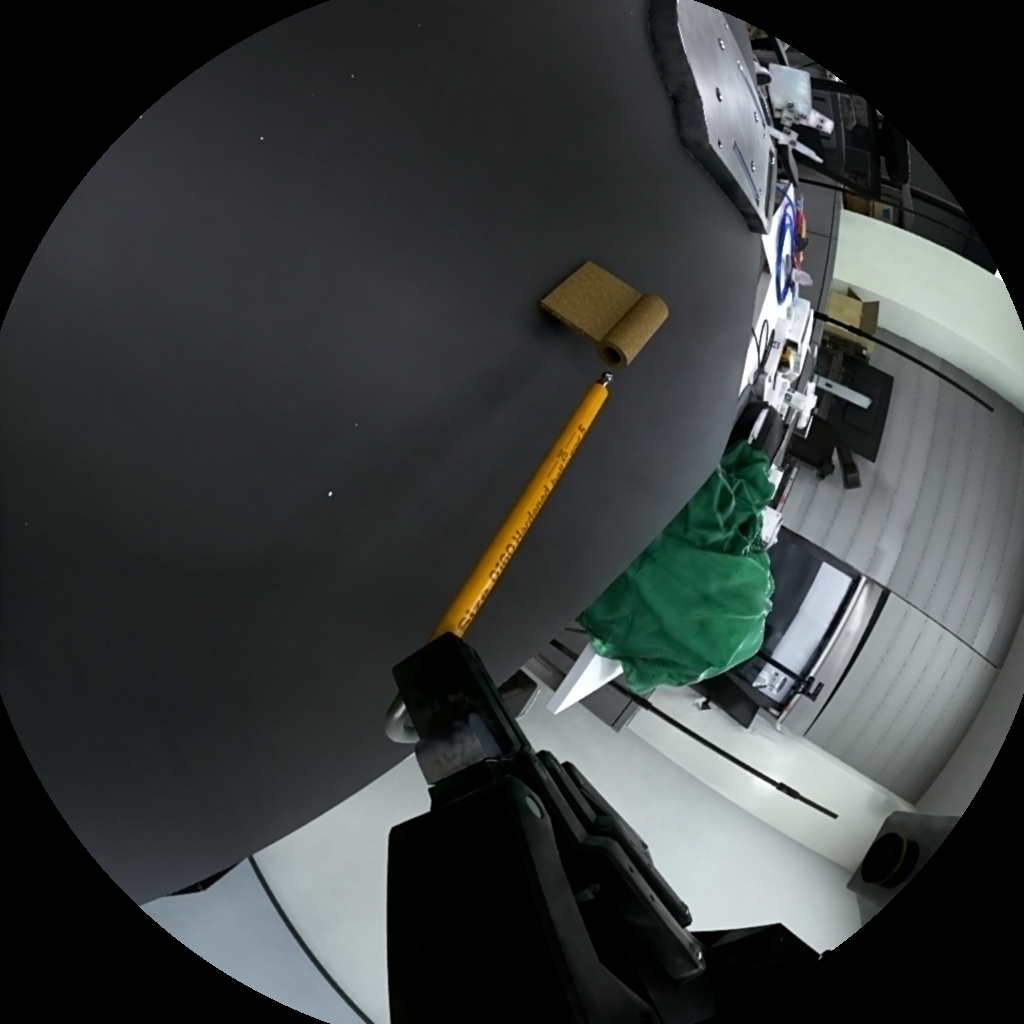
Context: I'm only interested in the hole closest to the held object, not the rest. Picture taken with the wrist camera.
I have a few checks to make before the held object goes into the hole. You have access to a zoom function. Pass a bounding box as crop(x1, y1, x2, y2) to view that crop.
crop(550, 350, 650, 450)
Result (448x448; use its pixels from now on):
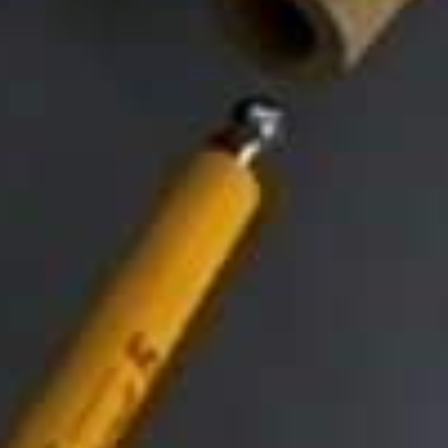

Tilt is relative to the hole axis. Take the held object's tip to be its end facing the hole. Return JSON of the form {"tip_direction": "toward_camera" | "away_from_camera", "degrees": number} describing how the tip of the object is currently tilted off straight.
{"tip_direction": "away_from_camera", "degrees": 13}

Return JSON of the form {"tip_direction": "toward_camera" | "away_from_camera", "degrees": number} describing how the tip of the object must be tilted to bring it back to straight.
{"tip_direction": "toward_camera", "degrees": 13}

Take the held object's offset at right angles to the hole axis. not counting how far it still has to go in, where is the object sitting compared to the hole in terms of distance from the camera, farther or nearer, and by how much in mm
farther, 7.9 mm

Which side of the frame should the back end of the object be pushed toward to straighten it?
Left

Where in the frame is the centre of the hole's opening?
(275, 23)

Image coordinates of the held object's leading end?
(264, 109)

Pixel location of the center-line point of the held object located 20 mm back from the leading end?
(184, 240)

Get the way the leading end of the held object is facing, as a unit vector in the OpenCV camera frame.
[0.50, -0.79, 0.36]

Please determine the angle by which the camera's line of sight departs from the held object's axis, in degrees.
43

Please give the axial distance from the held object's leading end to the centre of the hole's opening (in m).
0.0030

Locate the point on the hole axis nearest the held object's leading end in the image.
(258, 43)
